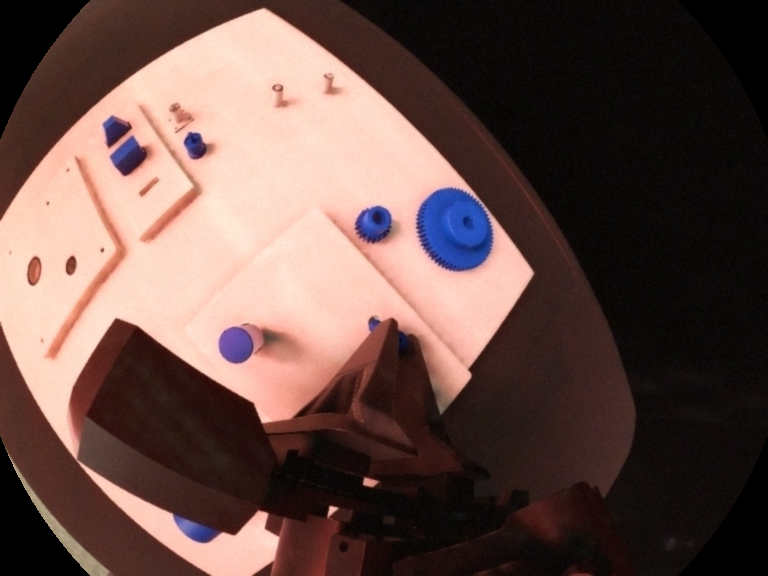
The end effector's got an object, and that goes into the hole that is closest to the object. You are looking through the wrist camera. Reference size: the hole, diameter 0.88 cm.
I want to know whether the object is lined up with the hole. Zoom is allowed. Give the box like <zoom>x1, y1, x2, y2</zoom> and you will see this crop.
<zoom>300, 300, 400, 400</zoom>
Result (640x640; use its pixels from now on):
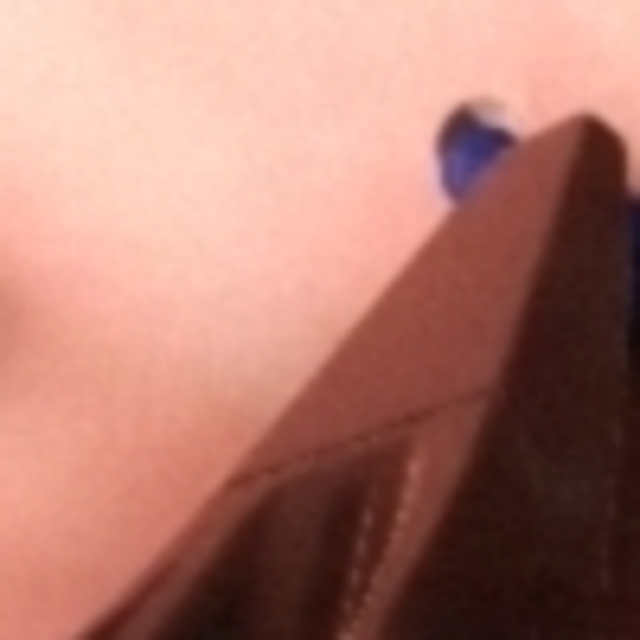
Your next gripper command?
Swing the object's back end 16° toward the top of the picture and 8° to the near side, pivoting on its leading end. Shift the object 2 mm toward the top of the picture and 1 mm to the far side. Then guide it straight in.
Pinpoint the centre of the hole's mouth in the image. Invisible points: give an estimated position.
(485, 147)
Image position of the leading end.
(480, 165)
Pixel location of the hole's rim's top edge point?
(489, 98)
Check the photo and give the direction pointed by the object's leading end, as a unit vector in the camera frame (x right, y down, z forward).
[-0.40, -0.19, 0.90]
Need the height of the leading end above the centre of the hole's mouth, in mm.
2
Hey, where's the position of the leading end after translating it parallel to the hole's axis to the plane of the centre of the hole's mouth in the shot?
(475, 165)
